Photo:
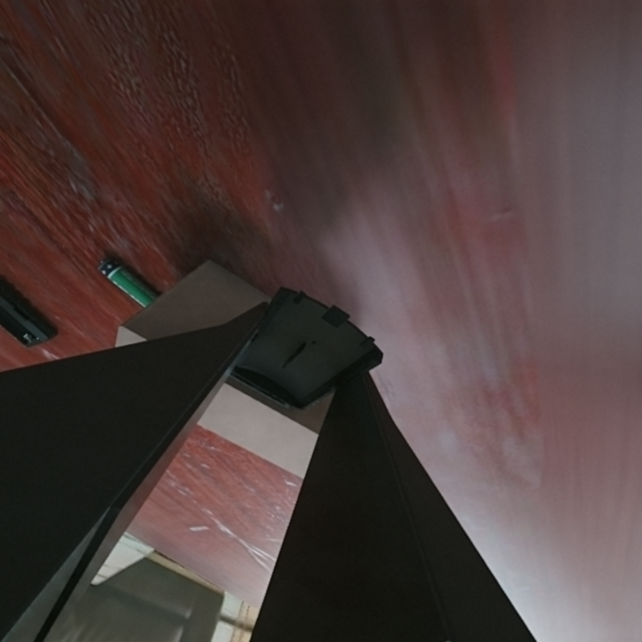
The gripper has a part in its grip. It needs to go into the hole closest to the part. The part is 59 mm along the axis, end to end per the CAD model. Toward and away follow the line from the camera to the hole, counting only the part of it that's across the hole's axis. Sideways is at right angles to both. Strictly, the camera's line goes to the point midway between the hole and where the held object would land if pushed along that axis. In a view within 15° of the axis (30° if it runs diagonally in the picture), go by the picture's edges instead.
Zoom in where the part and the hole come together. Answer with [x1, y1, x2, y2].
[120, 260, 360, 500]
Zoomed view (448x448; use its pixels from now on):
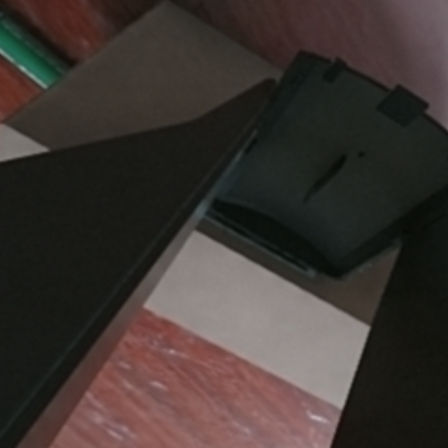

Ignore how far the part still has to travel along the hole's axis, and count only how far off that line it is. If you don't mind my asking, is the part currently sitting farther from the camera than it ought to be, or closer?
closer

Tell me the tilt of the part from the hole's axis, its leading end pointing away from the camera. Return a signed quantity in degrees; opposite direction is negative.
13

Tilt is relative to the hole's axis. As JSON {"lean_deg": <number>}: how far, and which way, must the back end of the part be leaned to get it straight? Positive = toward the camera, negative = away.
{"lean_deg": -13}
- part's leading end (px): (277, 233)
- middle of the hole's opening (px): (242, 215)
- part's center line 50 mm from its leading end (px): (380, 132)
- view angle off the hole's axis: 39 deg
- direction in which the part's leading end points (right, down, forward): [-0.47, 0.49, 0.73]
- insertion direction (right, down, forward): [-0.51, 0.64, 0.57]
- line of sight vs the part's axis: 27 deg
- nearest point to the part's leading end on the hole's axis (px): (248, 207)
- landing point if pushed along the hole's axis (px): (272, 240)
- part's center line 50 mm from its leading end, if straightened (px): (393, 89)
